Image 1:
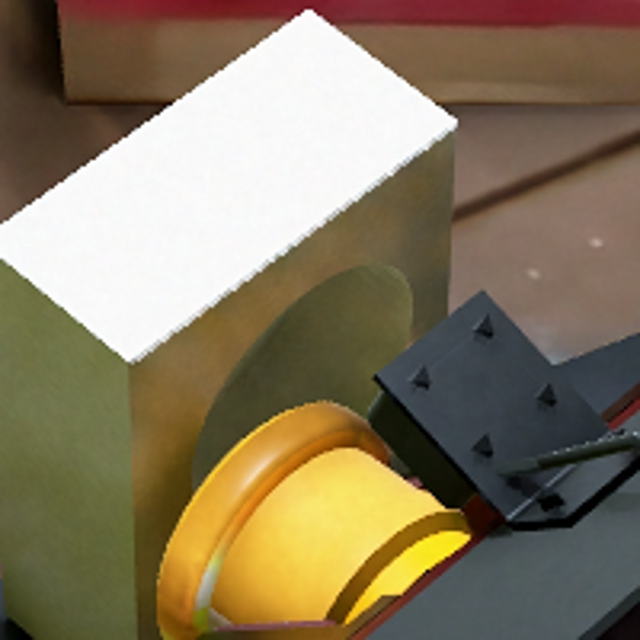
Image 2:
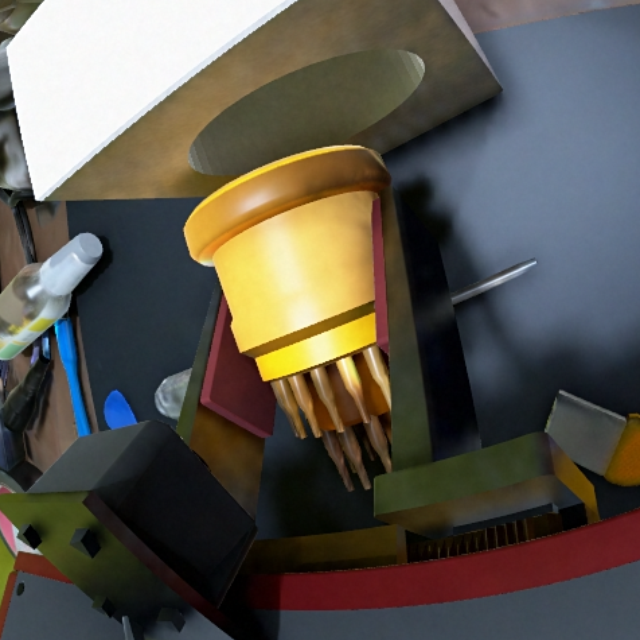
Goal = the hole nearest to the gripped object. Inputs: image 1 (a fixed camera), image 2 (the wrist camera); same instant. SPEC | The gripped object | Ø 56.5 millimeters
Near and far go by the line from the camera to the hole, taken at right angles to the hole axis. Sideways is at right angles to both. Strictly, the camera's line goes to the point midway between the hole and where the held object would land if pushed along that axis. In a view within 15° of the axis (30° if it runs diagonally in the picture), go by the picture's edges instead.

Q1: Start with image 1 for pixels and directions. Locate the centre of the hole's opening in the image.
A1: (304,392)

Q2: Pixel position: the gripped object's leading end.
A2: (255,524)

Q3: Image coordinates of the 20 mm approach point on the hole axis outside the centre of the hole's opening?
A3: (377,451)

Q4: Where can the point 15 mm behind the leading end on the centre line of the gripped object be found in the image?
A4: (311,566)

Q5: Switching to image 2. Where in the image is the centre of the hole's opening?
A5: (309,120)

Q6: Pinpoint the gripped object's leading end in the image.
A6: (282,193)

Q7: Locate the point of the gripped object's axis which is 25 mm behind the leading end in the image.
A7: (316,280)

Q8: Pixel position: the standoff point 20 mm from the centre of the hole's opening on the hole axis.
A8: (343,199)

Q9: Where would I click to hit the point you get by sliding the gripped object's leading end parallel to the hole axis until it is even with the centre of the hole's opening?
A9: (270,163)

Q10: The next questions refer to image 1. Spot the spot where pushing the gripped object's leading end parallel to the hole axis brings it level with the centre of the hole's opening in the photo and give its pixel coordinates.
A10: (223,498)

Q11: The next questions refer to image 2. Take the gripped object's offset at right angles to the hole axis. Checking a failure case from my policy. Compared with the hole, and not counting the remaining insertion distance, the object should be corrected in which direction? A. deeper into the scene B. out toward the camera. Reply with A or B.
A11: B

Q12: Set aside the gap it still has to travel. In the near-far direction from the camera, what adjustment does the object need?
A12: Move it nearer the camera.

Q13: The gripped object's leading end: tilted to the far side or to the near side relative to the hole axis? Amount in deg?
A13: 4 deg to the far side

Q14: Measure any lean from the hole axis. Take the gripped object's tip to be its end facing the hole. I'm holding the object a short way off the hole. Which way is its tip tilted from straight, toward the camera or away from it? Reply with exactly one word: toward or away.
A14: away
